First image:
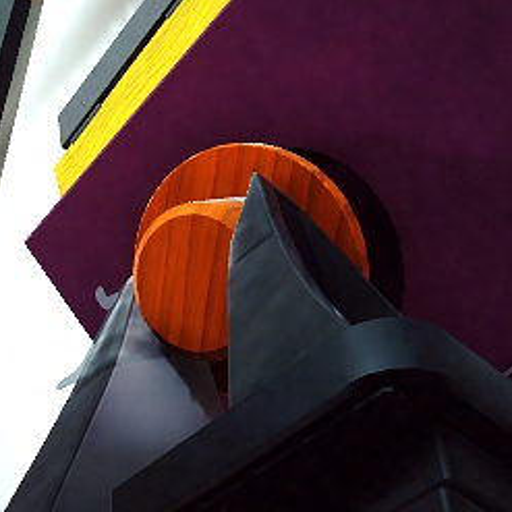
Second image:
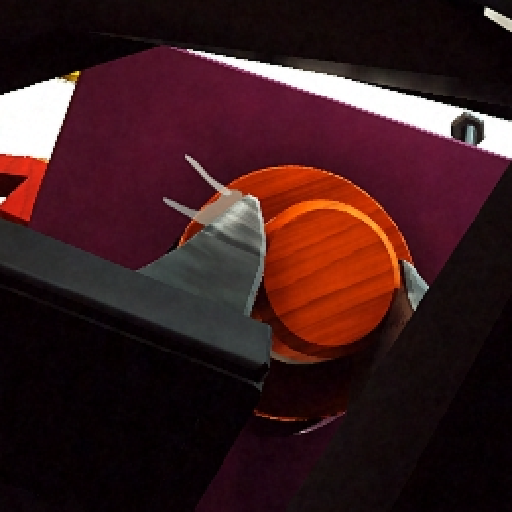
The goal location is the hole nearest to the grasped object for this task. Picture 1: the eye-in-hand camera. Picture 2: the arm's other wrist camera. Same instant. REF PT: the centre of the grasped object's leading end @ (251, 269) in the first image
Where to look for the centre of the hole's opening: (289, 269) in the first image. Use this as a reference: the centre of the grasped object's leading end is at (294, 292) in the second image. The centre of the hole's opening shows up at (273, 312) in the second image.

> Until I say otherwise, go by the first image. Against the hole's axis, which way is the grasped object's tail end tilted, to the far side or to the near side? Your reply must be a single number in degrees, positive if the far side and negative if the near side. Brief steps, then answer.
If it were straight, the grasped object would be seen about 32° from end-on
It's seen about 28° from end-on
Its tail end leans 32 - 28 = 4° to the near side, so its leading end points to the far side
So: -4
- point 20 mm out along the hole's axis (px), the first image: (218, 290)
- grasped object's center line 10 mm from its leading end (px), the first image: (217, 278)
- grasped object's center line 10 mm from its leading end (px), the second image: (315, 282)
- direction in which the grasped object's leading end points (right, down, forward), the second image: [-0.34, 0.25, 0.91]
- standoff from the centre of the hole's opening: 10.1 mm
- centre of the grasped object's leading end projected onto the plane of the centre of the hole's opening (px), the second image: (278, 303)
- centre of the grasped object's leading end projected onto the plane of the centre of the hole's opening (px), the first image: (285, 260)
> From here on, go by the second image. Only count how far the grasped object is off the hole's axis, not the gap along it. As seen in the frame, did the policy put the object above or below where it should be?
Above
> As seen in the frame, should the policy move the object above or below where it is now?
Below
